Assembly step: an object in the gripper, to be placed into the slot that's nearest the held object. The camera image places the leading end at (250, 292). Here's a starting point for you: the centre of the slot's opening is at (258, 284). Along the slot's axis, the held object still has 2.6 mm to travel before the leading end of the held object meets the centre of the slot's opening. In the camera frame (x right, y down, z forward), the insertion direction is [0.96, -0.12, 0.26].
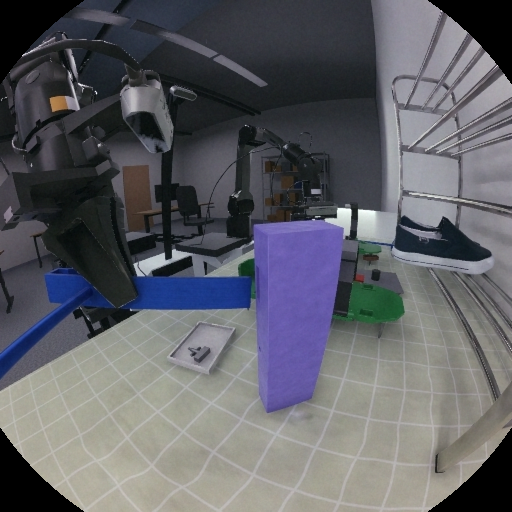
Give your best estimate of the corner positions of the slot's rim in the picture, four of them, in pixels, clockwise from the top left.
(256, 264), (259, 268), (259, 303), (257, 298)

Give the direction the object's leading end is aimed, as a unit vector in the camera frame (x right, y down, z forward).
[0.97, 0.01, 0.26]

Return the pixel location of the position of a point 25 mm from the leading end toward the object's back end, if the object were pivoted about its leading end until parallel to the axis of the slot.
(217, 297)

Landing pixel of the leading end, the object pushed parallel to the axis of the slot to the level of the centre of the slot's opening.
(253, 291)

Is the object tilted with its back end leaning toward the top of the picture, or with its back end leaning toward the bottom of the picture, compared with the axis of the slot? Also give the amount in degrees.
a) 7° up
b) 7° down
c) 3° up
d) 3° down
a

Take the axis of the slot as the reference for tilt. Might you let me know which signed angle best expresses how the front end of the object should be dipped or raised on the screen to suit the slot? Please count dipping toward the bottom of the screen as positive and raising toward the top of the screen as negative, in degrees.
-7°

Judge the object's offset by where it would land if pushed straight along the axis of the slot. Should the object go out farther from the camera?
No
